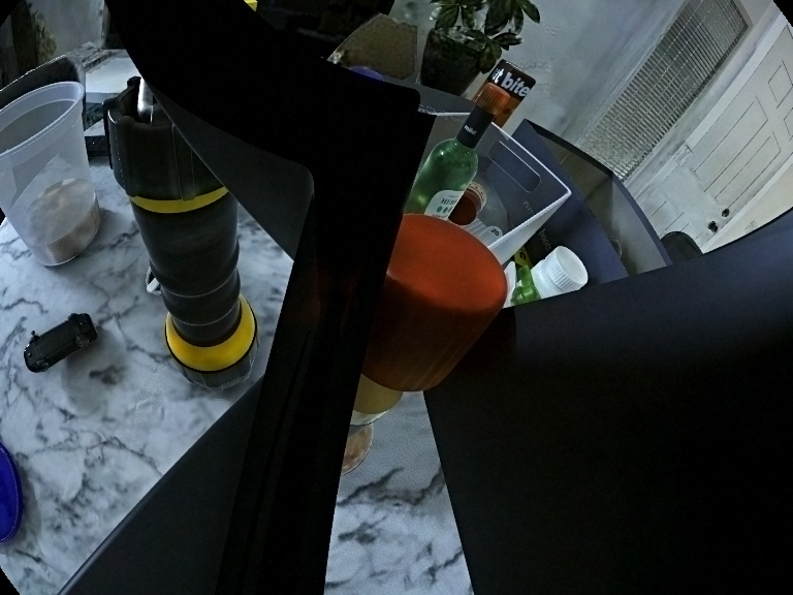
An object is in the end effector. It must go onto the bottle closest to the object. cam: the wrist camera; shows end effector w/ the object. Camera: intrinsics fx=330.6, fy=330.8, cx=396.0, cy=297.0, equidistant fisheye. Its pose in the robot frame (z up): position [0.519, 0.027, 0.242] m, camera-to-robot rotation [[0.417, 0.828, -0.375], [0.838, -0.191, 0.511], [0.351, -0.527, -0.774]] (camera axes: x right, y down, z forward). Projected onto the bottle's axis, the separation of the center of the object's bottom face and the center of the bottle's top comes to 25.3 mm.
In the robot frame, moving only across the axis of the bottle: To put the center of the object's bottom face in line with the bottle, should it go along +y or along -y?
+y
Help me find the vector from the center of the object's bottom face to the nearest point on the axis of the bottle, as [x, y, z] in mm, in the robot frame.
[-0.4, 1.6, 0.0]
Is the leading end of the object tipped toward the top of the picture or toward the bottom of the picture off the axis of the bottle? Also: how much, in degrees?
down, 10°
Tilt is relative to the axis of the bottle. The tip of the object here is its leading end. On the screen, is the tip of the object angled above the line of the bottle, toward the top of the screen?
No
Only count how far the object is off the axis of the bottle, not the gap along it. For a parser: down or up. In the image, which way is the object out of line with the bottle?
down
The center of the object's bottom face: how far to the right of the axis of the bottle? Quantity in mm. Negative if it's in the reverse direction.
-1.3
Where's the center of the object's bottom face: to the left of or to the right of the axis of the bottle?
left
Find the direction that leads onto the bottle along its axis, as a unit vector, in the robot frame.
[0.00, 0.00, -1.00]
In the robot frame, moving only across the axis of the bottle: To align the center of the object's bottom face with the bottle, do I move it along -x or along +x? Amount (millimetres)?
-x, 0.4 mm
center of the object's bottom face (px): (398, 338)
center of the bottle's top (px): (369, 376)
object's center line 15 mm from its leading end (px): (429, 285)
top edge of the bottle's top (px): (370, 341)
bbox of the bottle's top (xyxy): [330, 341, 404, 414]
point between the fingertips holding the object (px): (378, 331)
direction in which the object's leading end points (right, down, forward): [-0.33, 0.67, 0.67]
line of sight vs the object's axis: 42°
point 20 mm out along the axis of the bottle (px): (395, 345)
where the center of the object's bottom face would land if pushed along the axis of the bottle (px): (364, 379)
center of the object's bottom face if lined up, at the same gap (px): (405, 335)
